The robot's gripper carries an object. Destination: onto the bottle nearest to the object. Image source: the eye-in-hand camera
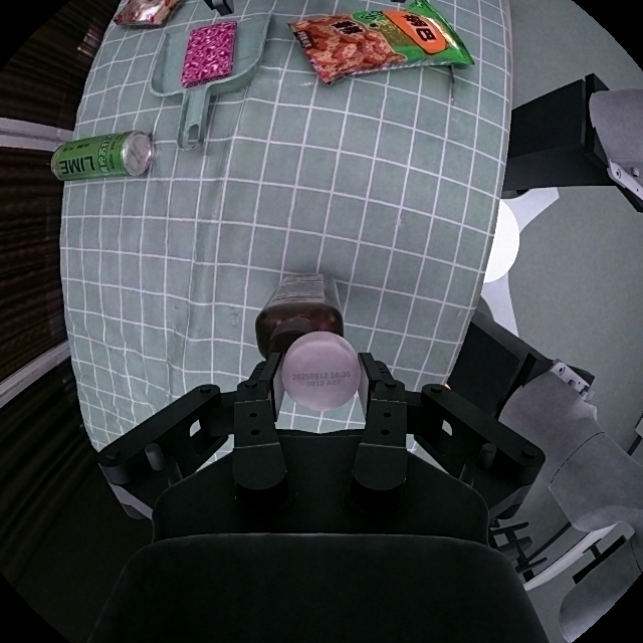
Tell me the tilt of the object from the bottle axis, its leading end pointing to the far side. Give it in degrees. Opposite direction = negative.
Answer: 6
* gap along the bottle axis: 7.4 mm
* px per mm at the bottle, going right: 1.7
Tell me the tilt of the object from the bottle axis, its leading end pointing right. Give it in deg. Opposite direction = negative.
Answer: 0
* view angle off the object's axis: 23°
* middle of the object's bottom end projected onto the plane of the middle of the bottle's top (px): [321, 360]
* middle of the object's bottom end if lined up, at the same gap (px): [293, 363]
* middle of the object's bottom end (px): [321, 366]
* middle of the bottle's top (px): [294, 357]
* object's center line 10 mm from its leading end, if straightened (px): [321, 375]
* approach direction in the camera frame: [0.01, -0.34, 0.94]
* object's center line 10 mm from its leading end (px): [321, 374]
